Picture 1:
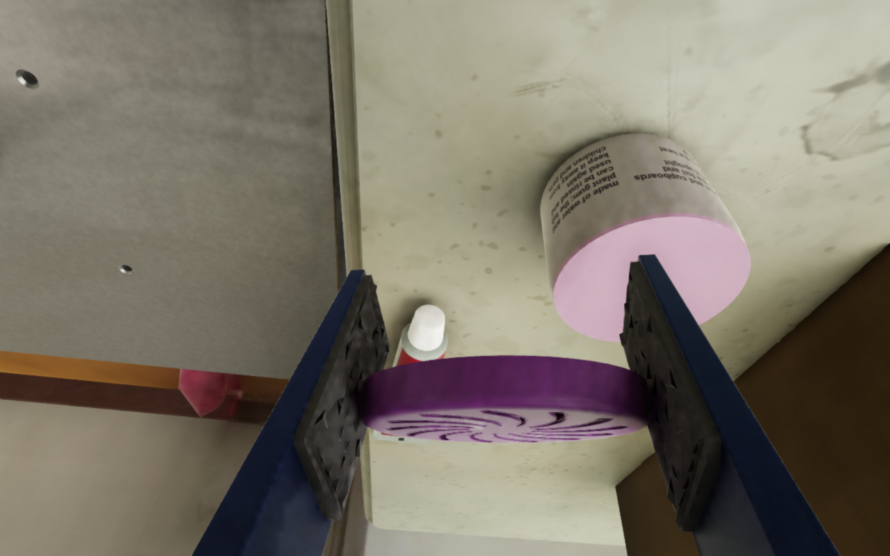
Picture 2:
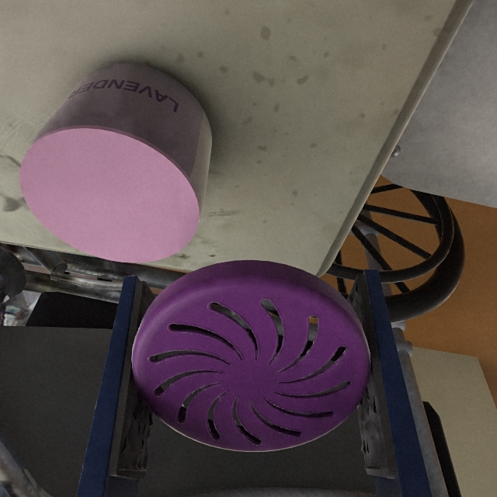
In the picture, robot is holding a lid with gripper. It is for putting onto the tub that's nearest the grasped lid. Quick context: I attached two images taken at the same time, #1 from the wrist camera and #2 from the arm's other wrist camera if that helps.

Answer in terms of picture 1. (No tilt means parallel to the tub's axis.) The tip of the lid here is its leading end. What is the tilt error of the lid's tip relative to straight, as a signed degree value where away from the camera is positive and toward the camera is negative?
-17.8°
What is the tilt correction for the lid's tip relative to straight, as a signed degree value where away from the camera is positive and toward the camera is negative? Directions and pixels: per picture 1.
+17.8°
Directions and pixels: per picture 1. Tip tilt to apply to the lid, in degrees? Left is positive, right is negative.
+5.0°
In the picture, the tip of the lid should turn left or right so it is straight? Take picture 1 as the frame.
left
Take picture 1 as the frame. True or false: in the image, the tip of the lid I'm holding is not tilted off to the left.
True
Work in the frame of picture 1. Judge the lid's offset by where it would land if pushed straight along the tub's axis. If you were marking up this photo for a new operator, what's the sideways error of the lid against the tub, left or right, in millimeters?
Left, 41.8 mm
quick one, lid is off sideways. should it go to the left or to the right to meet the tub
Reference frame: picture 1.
to the right
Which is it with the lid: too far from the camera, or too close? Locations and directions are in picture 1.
Too close to the camera, 25.9 mm.
